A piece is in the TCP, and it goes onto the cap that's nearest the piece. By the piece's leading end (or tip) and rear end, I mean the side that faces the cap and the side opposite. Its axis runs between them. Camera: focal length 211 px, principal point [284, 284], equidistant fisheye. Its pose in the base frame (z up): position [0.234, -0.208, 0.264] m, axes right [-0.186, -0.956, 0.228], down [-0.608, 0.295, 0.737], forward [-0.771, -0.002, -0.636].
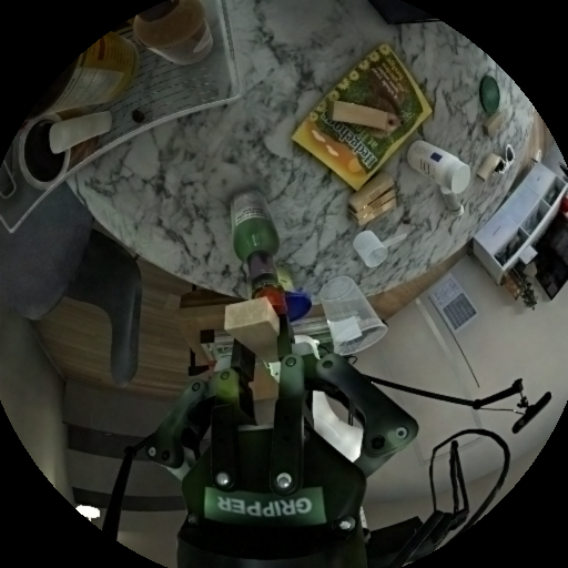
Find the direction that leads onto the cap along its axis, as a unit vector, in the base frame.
[0.00, 0.00, -1.00]
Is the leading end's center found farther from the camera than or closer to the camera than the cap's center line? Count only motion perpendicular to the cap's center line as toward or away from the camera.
closer
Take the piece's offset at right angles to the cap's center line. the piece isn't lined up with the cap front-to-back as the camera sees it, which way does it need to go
back, away from the camera
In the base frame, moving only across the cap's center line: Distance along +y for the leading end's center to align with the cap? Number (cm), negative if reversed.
-0.7
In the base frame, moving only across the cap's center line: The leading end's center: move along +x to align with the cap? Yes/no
no
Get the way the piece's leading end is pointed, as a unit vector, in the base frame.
[0.04, -0.11, -0.99]
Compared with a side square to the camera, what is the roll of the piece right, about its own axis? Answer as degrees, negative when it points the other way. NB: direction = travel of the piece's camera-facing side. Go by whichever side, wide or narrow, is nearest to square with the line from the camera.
-15.5
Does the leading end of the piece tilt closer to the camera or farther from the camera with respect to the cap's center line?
closer
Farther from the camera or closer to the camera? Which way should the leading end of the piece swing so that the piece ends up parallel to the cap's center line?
farther
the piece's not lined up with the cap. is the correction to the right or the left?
to the right
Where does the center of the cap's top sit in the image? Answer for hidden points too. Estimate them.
[272, 313]
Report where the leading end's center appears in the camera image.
[265, 327]
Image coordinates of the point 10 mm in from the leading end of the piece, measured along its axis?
[266, 340]
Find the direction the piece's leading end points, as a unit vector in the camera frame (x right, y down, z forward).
[-0.13, -0.79, 0.60]
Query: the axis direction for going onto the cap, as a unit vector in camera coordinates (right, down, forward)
[-0.23, -0.74, 0.64]
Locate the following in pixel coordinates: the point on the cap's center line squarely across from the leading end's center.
[276, 327]
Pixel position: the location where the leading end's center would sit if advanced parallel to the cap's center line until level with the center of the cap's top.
[262, 312]
